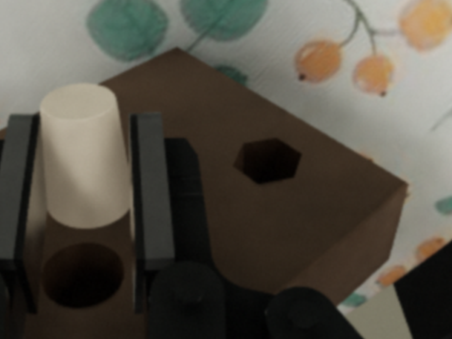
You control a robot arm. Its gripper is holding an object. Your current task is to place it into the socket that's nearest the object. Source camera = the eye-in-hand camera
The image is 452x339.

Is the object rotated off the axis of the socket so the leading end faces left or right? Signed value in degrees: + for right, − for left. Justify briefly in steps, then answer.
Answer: Leading end at (89, 200)
20 mm back along its center line: (81, 128)
If it were straight, that would be at (75, 133)
The difference has a component of 7.2 px right
At about 4.73 px/mm, that's 7.2 / 4.73 = 1.5 mm
Its back end leans asin(1.5 / 20) = 4° that way, so its leading end points left
Final answer: -4
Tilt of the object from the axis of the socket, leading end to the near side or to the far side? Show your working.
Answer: If it were straight, the object would be seen about 46° from end-on
It's seen about 50° from end-on
Its back end leans 50 - 46 = 4° to the far side, so its leading end points to the near side
Final answer: near side
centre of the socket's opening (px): (82, 274)
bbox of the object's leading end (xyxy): [46, 173, 133, 229]
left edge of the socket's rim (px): (41, 283)
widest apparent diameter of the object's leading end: 87 px
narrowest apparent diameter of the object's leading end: 55 px
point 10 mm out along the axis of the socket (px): (75, 249)
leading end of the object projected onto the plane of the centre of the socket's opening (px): (105, 272)
